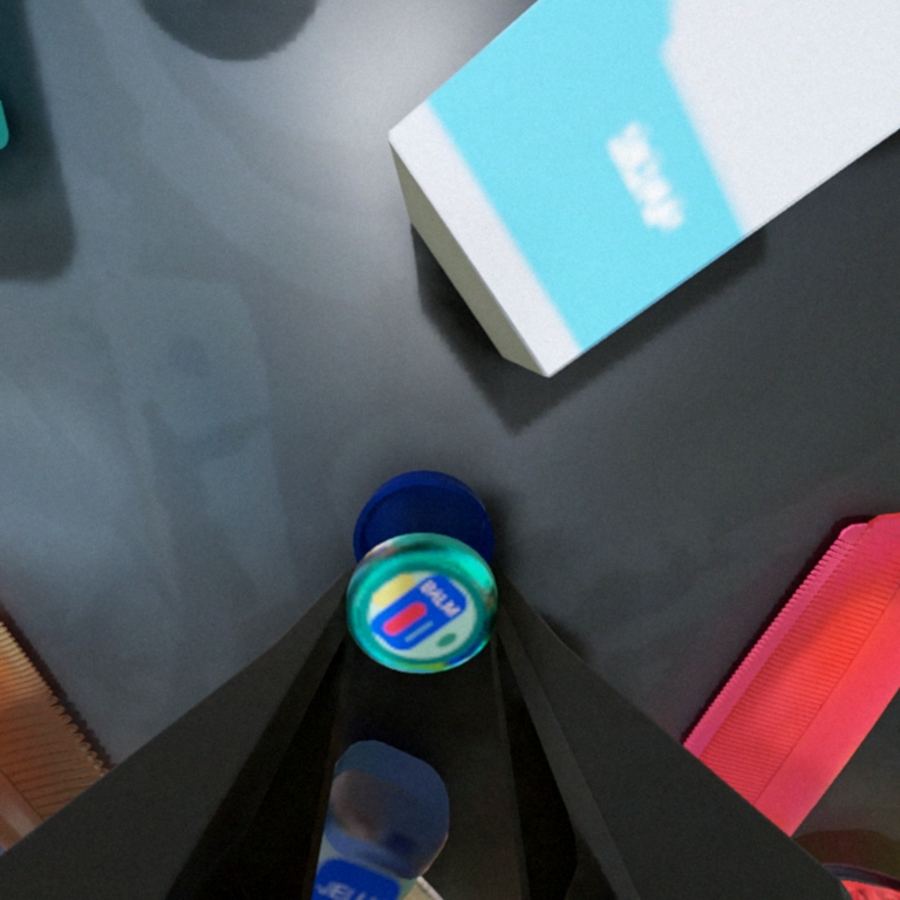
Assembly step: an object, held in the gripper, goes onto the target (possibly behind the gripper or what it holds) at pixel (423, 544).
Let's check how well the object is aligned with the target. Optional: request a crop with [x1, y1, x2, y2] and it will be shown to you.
[290, 420, 590, 720]
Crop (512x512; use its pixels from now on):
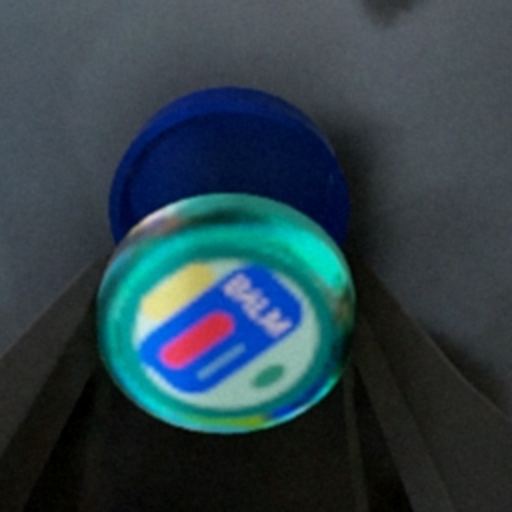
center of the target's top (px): [229, 213]
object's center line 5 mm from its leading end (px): [227, 328]
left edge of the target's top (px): [106, 208]
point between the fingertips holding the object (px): [229, 289]
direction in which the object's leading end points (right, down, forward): [-0.04, -0.33, 0.94]
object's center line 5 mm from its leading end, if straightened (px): [226, 327]
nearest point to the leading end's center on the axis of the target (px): [228, 226]
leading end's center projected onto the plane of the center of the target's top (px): [228, 289]

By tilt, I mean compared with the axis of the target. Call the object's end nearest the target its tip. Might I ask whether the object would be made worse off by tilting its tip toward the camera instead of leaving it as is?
Yes

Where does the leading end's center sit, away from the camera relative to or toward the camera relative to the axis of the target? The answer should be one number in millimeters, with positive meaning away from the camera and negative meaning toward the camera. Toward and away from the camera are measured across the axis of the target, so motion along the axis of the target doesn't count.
+13

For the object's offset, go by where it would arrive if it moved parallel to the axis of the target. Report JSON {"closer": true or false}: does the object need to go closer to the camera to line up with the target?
{"closer": true}
